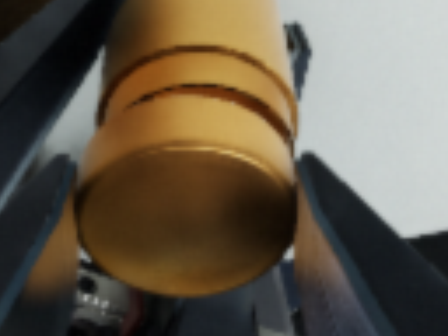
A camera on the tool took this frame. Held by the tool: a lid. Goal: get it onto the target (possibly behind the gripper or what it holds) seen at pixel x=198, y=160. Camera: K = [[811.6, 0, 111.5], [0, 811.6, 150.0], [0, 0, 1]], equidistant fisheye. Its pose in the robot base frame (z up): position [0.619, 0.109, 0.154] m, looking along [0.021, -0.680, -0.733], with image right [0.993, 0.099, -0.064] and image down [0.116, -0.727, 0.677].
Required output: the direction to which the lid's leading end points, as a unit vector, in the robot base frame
[0.00, -0.03, -1.00]

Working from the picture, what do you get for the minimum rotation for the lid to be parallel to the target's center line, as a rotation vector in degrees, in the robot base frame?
[2, 0, 0]

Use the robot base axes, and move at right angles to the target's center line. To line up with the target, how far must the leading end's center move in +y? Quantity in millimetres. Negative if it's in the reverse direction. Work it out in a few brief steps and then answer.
Move right ≈ 2.0 mm, along [0.98, 0.17, 0.00]
Move away from the camera ≈ -1.5 mm, along [0.17, -0.98, 0.00]
y: 2.0 × 0.17 + -1.5 × -0.98 = 1.8 mm
Answer: 1.8

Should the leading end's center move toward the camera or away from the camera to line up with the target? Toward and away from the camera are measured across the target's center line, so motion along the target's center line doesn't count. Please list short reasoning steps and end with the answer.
Leading end at (185, 180), target at (198, 160)
Gap along the axis ≈ 3.1 mm
Pushed straight on, it lands at (185, 167)
Its miss has a component of 6.9 px away from the camera
Scale that way ≈ 4.63 px/mm
Offset = 6.9 / 4.63 = 1.5 mm
Answer: toward
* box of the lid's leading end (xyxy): [78, 94, 293, 252]
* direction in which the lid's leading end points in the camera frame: [0.06, -0.65, 0.75]
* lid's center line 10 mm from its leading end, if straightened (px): (185, 229)
